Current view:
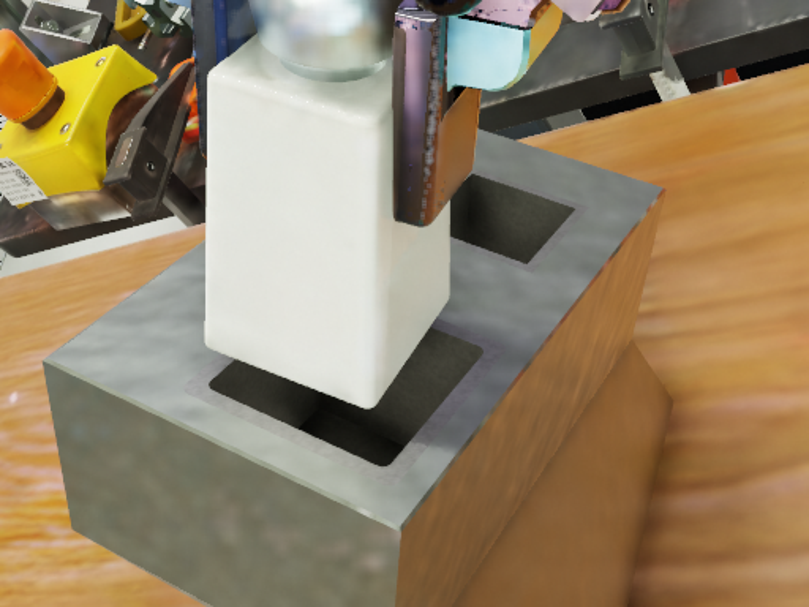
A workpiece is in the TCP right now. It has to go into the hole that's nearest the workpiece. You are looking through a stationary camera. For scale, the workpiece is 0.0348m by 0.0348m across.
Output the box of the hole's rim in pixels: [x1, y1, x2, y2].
[204, 283, 486, 469]
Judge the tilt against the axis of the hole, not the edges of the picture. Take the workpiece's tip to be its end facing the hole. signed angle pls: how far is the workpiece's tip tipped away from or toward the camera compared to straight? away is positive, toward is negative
+4°
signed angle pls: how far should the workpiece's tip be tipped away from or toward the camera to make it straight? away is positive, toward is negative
-4°
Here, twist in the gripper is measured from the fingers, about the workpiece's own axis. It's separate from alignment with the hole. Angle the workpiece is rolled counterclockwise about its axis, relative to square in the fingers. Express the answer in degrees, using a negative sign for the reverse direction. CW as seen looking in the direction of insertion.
-1
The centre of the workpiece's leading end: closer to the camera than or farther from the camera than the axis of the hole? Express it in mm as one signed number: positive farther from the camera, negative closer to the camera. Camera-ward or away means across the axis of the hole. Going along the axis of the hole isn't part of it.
+6.3
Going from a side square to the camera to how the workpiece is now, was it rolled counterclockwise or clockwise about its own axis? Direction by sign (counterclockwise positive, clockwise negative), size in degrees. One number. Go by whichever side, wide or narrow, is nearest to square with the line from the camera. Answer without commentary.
-28
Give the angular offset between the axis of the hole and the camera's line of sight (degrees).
50°
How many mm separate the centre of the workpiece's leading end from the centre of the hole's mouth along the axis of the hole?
5.7 mm
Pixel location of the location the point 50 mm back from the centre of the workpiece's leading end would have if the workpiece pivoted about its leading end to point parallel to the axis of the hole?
(336, 79)
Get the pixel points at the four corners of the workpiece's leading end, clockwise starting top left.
(295, 243), (451, 297), (371, 414), (201, 348)
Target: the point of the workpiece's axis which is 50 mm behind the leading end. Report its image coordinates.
(332, 91)
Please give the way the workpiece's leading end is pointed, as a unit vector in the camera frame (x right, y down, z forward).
[-0.05, 0.75, 0.66]
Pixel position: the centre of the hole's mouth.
(350, 367)
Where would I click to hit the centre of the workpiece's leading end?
(330, 322)
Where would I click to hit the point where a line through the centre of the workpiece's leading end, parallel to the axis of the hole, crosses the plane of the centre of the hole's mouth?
(330, 345)
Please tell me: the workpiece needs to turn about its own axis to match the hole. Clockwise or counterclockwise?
Clockwise
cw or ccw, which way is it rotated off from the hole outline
ccw
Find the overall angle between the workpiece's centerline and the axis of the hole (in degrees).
4°
